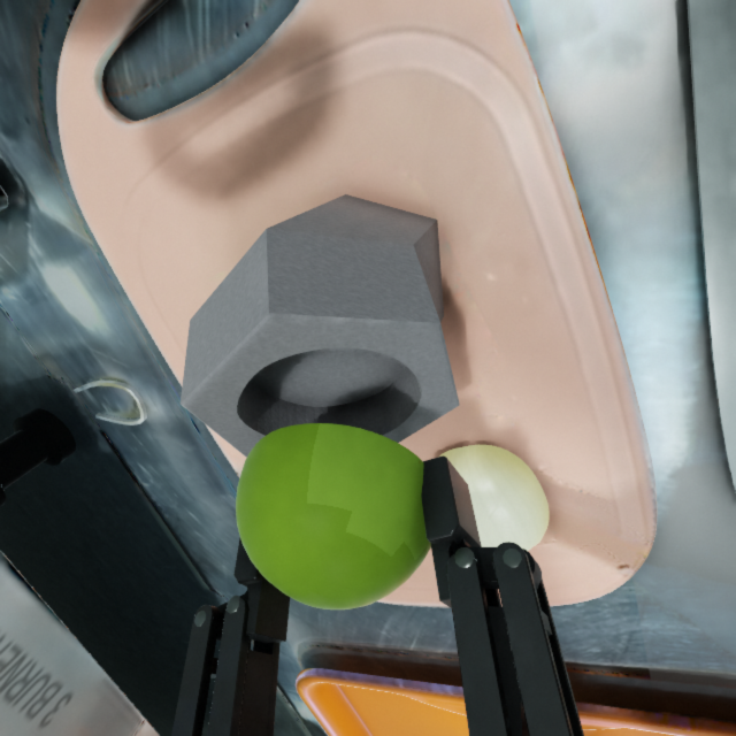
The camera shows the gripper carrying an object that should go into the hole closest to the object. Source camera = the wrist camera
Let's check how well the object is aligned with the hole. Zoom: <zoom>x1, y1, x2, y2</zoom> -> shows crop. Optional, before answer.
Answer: <zoom>100, 290, 470, 660</zoom>
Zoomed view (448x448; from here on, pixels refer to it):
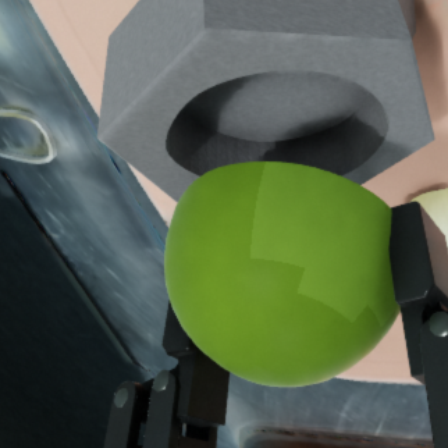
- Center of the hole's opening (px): [281, 140]
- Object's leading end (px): [293, 244]
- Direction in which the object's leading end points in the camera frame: [0.12, -0.62, 0.77]
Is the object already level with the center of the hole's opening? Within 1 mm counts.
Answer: No
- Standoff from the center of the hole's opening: 27.0 mm
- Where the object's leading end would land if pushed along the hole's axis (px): [280, 145]
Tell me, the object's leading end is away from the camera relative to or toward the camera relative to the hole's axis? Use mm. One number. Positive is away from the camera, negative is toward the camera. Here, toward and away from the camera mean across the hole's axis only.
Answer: +2.2
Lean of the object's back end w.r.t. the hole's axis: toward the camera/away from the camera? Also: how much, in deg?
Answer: 14° toward
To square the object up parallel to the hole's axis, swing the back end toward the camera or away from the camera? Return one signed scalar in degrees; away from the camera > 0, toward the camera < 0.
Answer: +14
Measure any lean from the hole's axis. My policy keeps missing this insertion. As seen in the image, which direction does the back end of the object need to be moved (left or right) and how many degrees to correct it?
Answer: Right, 16 degrees
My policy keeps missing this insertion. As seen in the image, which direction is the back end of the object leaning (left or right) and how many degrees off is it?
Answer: Left, 16 degrees
